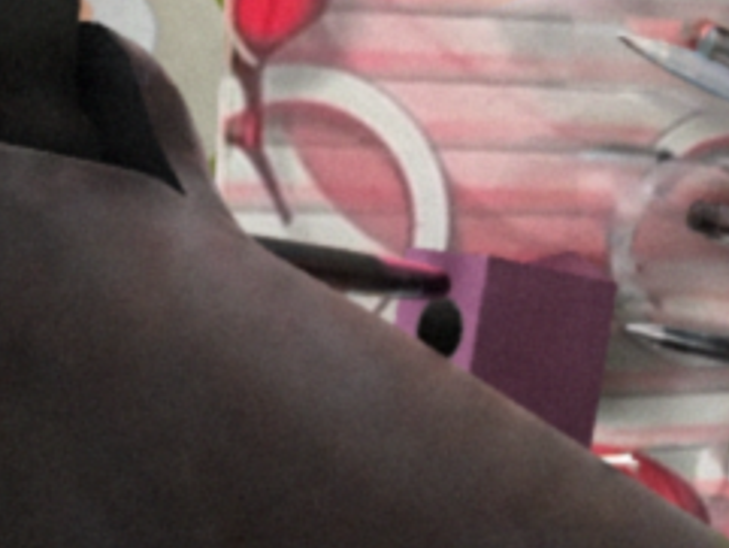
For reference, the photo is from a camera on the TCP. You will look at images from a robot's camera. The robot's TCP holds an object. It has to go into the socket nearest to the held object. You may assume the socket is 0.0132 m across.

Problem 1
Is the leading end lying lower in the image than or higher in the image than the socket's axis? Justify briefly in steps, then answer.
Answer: Leading end at (442, 285), socket at (439, 330)
Gap along the axis ≈ 0.5 mm
Pushed straight in, it lands at (443, 285)
Its miss has a component of 44.9 px toward the top of the picture
Scale that way ≈ 4.71 px/mm
Offset = 44.9 / 4.71 = 9.5 mm
So: Higher
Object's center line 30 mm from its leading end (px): (338, 271)
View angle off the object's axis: 42°
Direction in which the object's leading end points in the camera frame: [0.67, 0.15, 0.73]
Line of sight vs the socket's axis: 46°
